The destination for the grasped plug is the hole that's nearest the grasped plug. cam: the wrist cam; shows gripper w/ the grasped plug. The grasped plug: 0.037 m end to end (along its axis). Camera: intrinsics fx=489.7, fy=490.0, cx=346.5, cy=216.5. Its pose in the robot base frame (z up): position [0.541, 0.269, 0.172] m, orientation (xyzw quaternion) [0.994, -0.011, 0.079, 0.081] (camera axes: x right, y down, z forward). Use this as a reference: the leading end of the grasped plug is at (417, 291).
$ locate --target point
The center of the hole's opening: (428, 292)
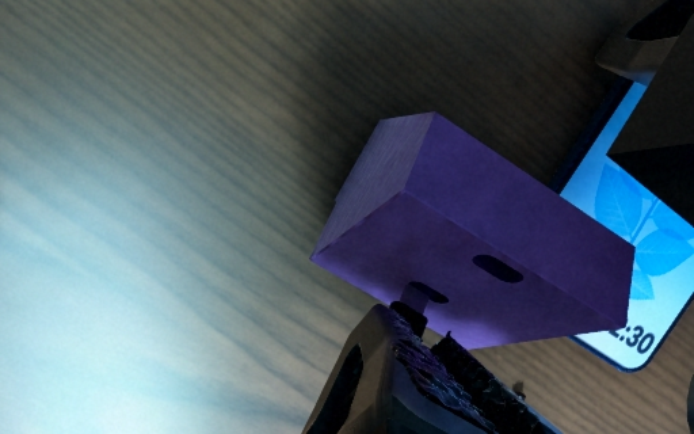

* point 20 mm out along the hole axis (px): (406, 356)
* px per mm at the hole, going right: 3.5
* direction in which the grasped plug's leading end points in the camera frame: [0.40, -0.79, 0.46]
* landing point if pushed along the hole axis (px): (418, 289)

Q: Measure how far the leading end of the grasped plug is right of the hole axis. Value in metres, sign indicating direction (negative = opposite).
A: -0.0031

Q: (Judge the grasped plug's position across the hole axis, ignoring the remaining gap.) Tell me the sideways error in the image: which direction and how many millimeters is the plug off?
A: Left, 3.1 mm

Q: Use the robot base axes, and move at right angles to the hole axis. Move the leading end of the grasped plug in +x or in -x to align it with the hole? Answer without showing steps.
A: +x

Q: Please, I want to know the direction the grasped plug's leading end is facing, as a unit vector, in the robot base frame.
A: [0.50, 0.70, -0.51]

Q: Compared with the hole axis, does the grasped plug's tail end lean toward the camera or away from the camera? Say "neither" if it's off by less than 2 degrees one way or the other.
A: neither
